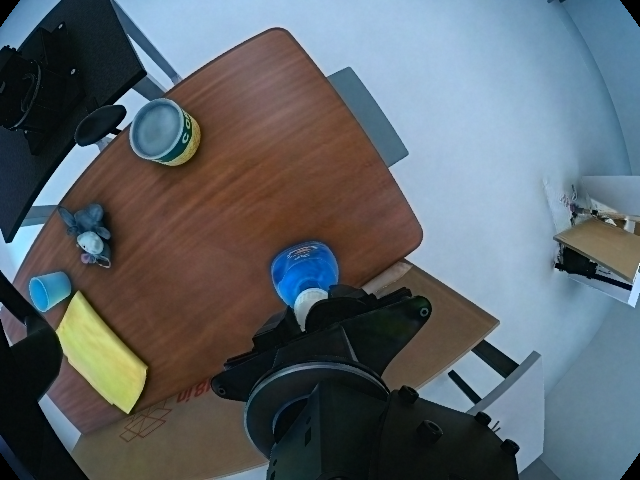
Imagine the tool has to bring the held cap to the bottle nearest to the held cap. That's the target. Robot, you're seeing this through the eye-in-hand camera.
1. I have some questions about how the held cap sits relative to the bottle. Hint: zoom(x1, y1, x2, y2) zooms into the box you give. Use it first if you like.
zoom(250, 240, 350, 340)
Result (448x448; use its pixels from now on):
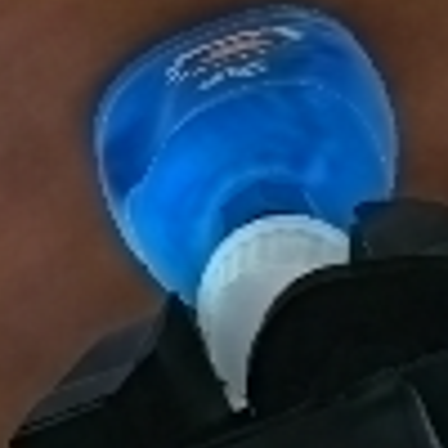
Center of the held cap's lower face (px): x=288, y=299
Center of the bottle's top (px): x=277, y=257
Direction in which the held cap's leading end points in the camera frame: [0.00, 0.06, 1.00]
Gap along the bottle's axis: 26.0 mm
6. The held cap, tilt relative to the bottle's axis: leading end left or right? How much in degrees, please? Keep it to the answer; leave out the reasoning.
Right, 4°
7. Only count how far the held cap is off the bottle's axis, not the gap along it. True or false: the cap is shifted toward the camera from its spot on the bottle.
True
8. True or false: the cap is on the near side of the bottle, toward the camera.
True
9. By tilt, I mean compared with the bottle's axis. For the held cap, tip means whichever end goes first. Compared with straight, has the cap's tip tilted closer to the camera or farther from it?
Farther from the camera.
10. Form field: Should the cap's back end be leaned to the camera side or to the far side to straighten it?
The back end should be leaned 12° to the far side.
